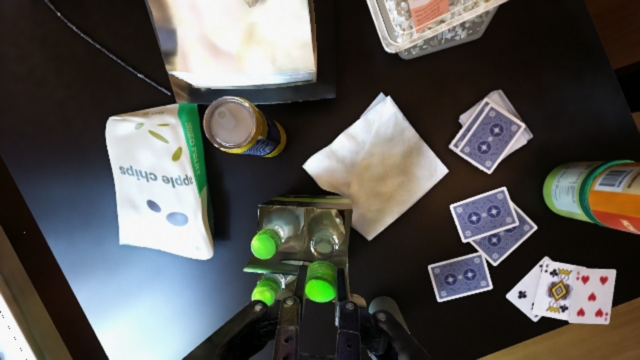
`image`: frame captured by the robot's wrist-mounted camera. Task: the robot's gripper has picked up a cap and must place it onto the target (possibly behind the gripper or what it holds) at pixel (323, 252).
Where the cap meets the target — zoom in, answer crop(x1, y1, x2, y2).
crop(270, 210, 370, 310)
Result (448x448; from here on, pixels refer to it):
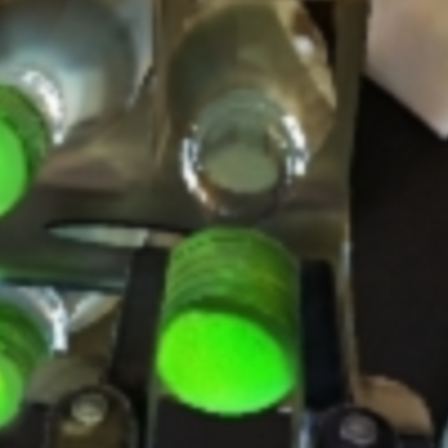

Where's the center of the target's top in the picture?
(239, 190)

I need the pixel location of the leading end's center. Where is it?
(231, 284)

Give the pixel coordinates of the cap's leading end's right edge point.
(302, 291)

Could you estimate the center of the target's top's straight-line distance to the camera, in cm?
22.9 cm

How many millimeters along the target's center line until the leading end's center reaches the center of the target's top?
29.9 mm

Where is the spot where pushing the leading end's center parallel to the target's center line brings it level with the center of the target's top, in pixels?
(238, 217)

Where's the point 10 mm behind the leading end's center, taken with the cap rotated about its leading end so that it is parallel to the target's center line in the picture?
(228, 311)

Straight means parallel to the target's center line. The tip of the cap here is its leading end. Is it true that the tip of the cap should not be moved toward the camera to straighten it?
Yes

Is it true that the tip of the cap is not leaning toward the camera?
No

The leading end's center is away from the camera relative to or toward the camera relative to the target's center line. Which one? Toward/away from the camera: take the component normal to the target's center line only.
away
